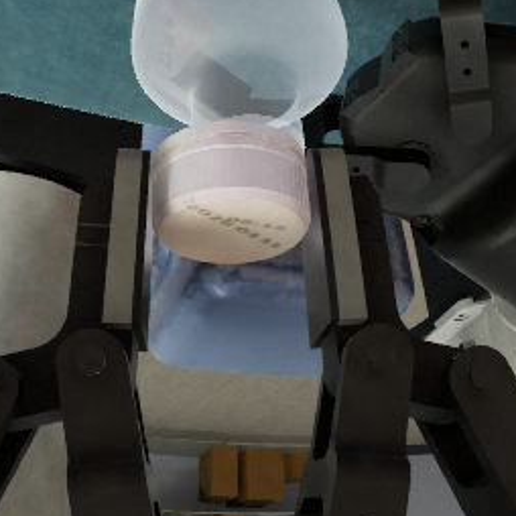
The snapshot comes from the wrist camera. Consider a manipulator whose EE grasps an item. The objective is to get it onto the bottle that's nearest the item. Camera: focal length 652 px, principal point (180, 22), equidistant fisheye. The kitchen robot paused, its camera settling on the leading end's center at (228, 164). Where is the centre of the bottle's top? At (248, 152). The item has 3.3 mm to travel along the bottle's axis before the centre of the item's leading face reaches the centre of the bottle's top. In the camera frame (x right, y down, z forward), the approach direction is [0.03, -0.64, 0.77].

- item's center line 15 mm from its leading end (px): (230, 225)
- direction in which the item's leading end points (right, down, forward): [0.02, -0.71, 0.71]
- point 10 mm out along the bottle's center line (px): (250, 189)
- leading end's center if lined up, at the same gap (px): (248, 164)

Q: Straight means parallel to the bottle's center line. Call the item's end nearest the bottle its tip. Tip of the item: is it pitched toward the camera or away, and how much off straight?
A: Toward, 4.9°

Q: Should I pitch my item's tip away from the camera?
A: Yes.
